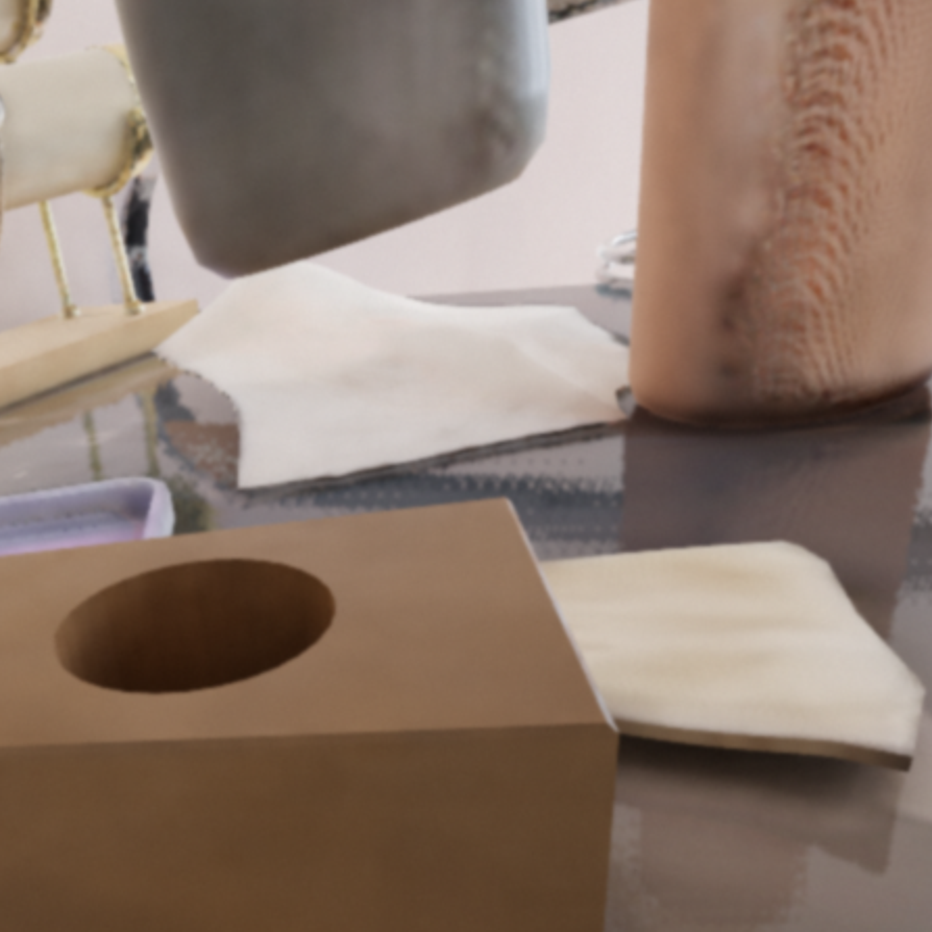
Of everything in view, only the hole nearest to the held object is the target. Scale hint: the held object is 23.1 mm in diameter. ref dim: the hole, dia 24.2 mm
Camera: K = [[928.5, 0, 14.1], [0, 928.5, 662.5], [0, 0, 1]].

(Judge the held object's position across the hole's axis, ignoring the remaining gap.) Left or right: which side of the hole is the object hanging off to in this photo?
right
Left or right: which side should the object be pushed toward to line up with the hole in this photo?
left
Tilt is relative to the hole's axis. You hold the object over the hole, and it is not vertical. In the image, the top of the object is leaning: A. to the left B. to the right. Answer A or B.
A
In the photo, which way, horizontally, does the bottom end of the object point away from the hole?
Right
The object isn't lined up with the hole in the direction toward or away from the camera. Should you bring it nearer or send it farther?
Farther
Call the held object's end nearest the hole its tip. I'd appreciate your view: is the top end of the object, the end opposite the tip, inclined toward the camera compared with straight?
No
